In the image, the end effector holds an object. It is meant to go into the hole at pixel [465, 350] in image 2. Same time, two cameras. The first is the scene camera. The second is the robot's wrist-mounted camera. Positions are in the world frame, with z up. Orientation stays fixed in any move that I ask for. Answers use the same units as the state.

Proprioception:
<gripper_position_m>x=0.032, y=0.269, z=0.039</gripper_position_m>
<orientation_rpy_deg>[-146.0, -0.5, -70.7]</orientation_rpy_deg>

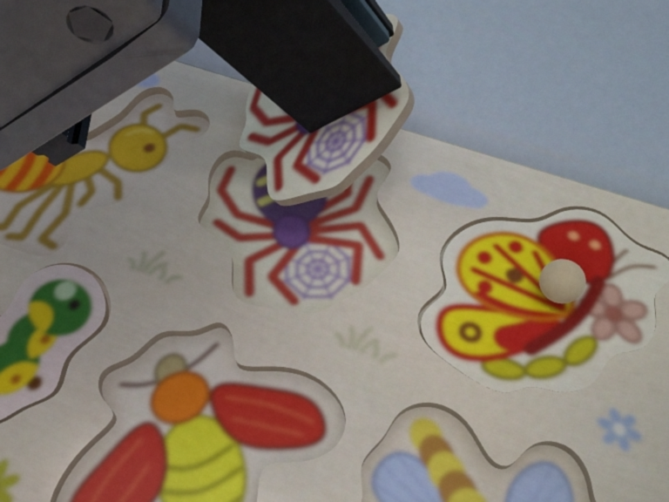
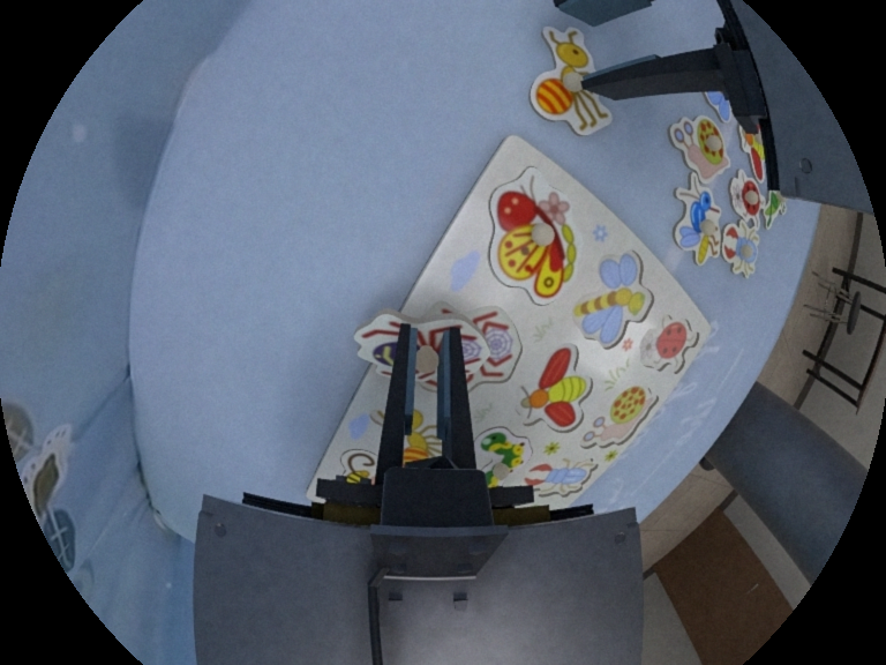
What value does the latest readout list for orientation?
[-146.0, -0.5, -70.7]

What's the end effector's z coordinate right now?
0.039

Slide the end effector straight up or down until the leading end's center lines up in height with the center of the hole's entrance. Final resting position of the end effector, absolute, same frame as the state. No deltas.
x=0.032, y=0.269, z=0.021
